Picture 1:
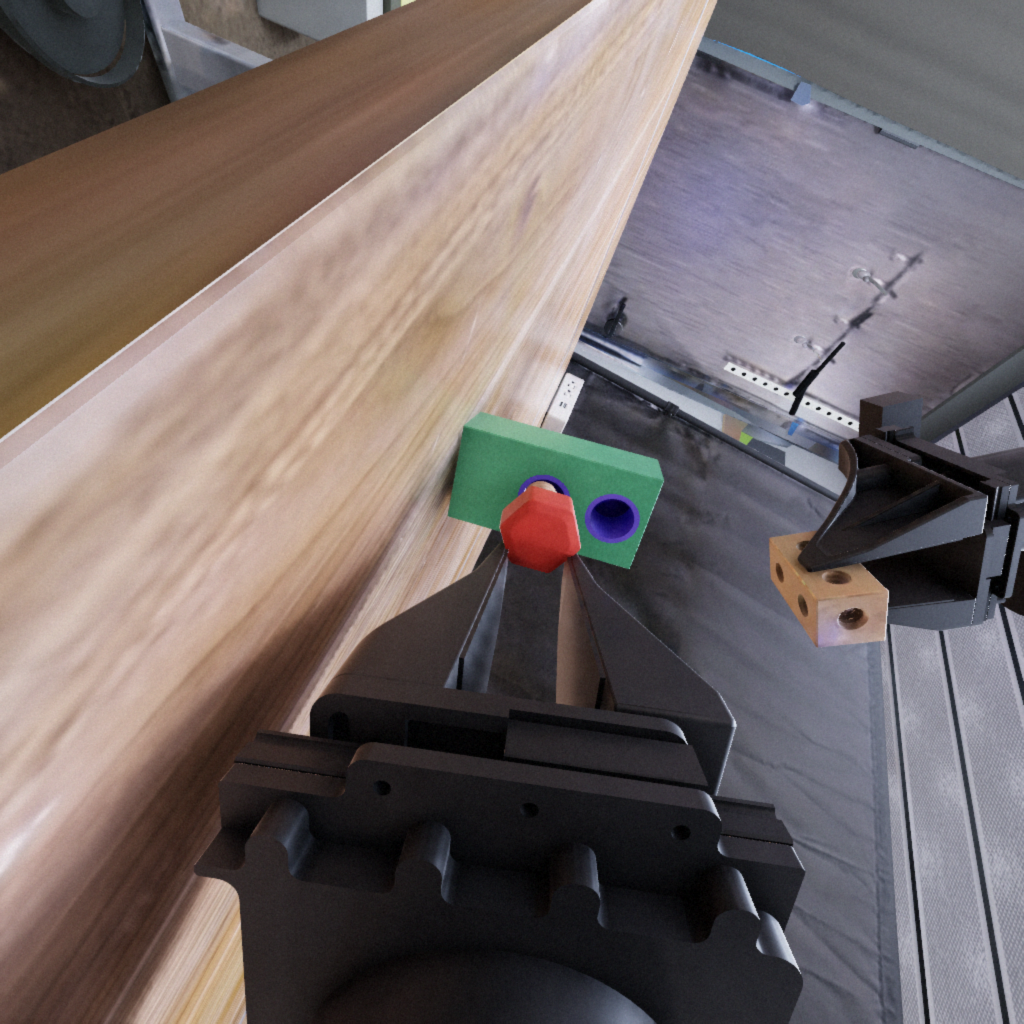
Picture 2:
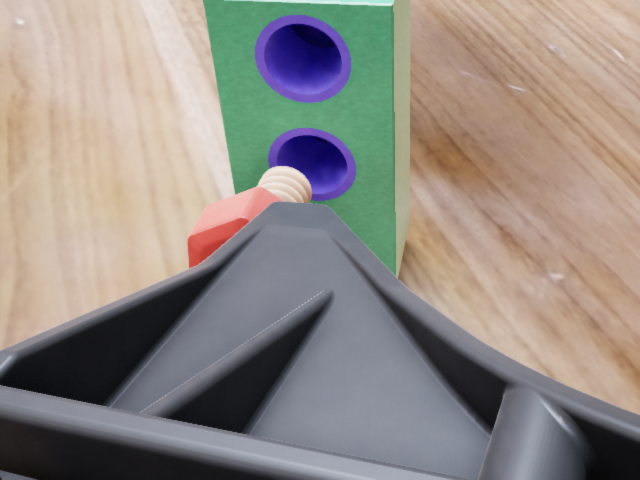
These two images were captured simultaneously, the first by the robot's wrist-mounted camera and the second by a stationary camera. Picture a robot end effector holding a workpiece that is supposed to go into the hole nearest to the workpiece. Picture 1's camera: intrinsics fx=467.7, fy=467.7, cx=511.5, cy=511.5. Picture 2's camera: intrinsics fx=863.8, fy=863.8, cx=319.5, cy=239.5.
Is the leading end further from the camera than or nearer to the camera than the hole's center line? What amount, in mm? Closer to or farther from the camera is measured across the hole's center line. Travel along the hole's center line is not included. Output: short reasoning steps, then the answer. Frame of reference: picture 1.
Picture 1: leading end at (540, 495), hole at (543, 499)
Picture 2: leading end at (286, 187), hole at (311, 165)
Let g be the gap along the axis, d the offset away from picture 1's camera, and s the offset to the right in picture 1
s ≈ -1.7 mm
In picture 1 it looks -1.2 mm out along the axis: 0.39 g + 0.92 d + 0.01 s = -1.2
In picture 2 it looks 6.7 mm out along the axis: 0.63 g - 0.21 d - 0.75 s = 6.7
Solving: g = 7.2 mm, d = -4.3 mm
Answer: Nearer, 4.3 mm
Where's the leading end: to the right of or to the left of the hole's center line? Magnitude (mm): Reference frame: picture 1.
Left, 1.7 mm
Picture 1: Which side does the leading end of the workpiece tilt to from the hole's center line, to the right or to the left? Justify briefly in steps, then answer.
Leading end at (540, 495)
30 mm back along its center line: (540, 532)
If it were straight, that would be at (527, 529)
The difference has a component of 12.7 px to the right
At about 3.18 px/mm, that's 12.7 / 3.18 = 4.0 mm
Its tail end leans asin(4.0 / 30) = 8° that way, so its leading end points to the left
Answer: Left
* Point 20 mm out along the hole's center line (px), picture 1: (536, 520)
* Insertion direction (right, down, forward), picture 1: [0.19, -0.39, 0.90]
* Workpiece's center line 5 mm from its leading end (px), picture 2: (281, 198)
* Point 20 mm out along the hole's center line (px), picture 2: (291, 220)
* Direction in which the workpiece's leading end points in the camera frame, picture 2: [0.22, -0.55, 0.81]
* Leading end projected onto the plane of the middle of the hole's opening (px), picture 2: (293, 168)
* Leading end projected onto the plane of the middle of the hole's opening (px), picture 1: (543, 488)
